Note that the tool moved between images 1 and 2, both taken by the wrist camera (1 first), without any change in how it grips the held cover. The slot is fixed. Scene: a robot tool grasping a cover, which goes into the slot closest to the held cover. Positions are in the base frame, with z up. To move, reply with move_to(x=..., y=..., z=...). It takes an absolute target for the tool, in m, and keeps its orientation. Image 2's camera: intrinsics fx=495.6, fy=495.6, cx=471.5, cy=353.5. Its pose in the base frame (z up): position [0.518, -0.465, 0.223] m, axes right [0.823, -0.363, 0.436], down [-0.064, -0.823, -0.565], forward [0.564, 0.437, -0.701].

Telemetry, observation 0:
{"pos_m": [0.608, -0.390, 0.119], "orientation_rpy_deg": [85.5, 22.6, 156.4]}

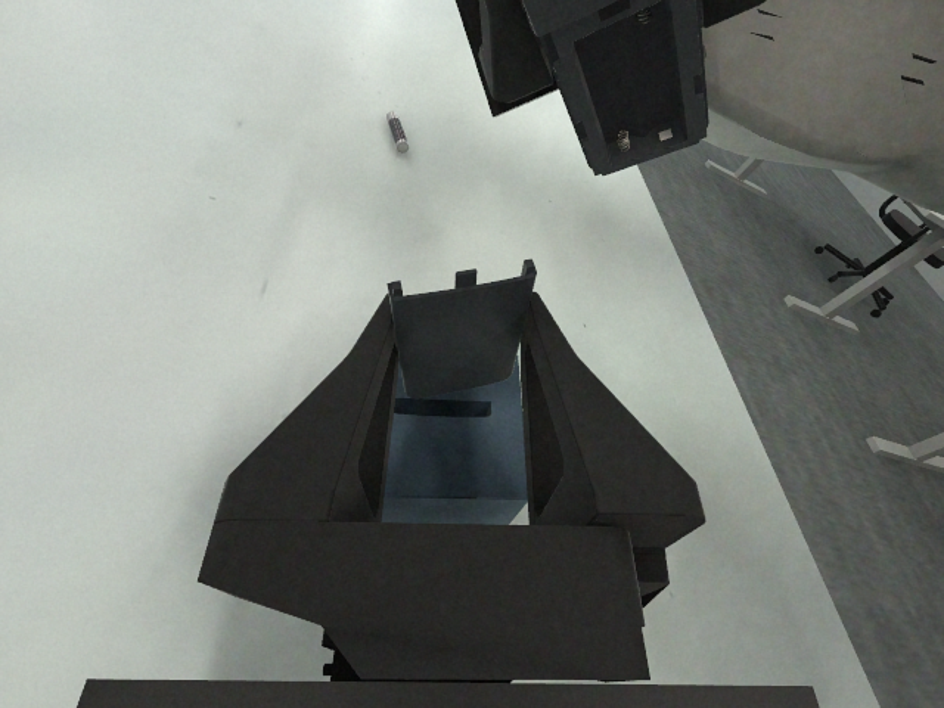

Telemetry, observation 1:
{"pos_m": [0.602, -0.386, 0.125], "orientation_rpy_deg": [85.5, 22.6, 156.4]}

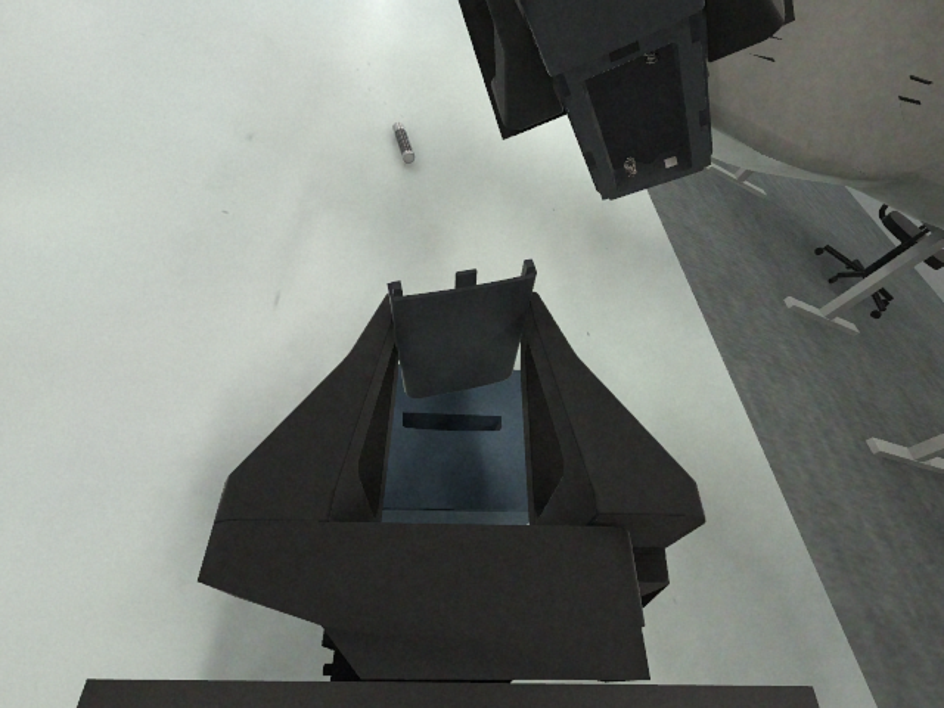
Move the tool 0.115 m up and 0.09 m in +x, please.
move_to(x=0.692, y=-0.386, z=0.240)

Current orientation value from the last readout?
[85.5, 22.6, 156.4]
